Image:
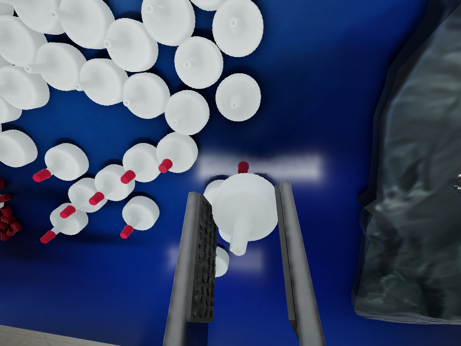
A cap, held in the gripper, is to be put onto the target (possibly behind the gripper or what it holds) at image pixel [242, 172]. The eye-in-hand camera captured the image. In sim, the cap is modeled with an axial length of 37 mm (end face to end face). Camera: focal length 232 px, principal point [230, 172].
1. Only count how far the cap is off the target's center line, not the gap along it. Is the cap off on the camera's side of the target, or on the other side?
the camera's side
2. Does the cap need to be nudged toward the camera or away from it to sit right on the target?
Away from it
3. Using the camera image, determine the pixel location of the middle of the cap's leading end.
[246, 200]
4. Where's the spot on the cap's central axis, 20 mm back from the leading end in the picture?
[243, 223]
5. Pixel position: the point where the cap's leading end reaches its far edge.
[243, 225]
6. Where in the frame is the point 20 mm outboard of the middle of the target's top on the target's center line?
[240, 186]
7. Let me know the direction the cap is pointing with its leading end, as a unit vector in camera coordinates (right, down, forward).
[0.15, -0.41, 0.90]
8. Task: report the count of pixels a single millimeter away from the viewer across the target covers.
1.3
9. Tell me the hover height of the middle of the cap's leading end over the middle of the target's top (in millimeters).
41.6
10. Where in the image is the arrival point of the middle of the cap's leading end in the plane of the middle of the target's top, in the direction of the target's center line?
[250, 168]
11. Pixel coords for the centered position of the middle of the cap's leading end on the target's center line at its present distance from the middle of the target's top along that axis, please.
[237, 205]
